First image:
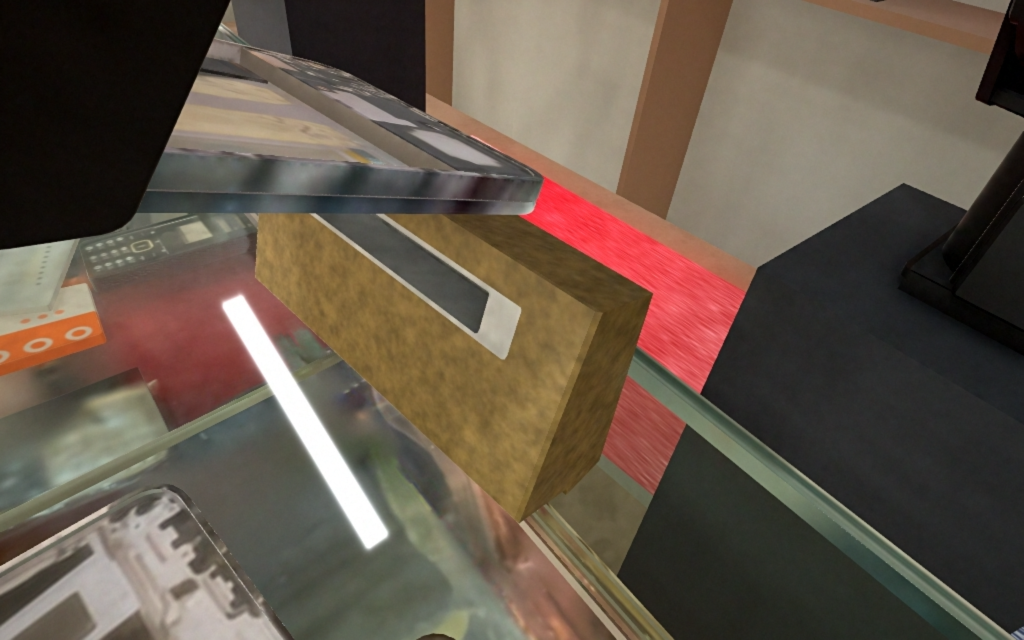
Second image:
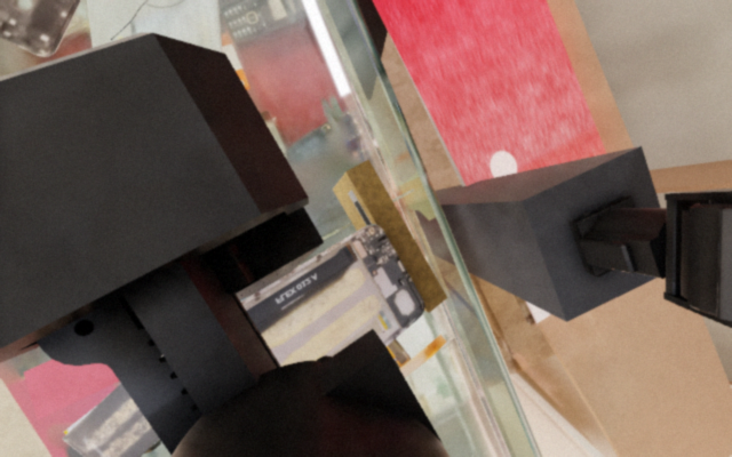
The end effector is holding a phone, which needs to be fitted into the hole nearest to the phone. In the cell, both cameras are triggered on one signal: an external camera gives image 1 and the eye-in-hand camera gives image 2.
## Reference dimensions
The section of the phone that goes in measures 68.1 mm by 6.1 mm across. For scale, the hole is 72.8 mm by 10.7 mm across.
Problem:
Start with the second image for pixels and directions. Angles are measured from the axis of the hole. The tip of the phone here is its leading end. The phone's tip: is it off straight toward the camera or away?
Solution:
Away, by 5.0°.

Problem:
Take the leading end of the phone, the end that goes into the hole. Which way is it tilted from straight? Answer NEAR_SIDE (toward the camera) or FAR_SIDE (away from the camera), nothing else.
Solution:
FAR_SIDE

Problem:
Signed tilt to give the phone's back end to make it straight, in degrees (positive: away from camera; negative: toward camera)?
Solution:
+5.0°

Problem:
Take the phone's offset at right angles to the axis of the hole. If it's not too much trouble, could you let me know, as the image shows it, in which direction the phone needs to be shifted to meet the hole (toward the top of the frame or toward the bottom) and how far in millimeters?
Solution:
Toward the top of the frame, 22.0 mm

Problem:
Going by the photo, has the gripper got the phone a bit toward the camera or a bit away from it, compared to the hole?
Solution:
A bit toward the camera, 27.2 mm.
